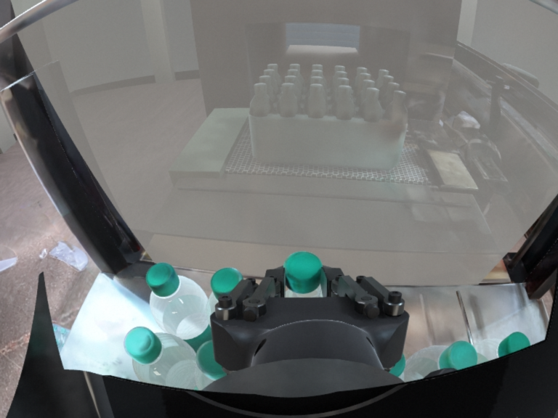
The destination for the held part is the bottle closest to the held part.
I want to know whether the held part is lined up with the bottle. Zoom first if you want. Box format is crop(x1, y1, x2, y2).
crop(280, 240, 380, 340)
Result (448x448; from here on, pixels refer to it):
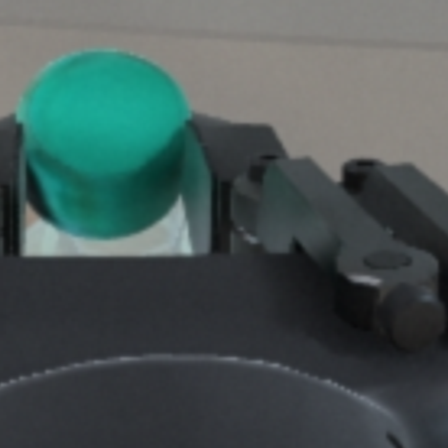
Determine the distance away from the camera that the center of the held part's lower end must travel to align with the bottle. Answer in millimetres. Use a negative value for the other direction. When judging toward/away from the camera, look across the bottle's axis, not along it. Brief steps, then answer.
Bottom at (101, 169), bottle at (122, 209)
Gap along the axis ≈ 19.1 mm
Pushed straight on, it lands at (98, 222)
Its miss has a component of 14.3 px closer to the camera
Scale that way ≈ 4.34 px/mm
Offset = 14.3 / 4.34 = 3.3 mm
Answer: 3.3
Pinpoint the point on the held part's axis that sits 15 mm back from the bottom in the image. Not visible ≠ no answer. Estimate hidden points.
(103, 121)
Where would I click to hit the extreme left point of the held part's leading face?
(17, 163)
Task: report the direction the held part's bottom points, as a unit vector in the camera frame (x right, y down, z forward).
[0.04, 0.74, 0.67]
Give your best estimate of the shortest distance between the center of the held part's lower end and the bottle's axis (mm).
5.5 mm
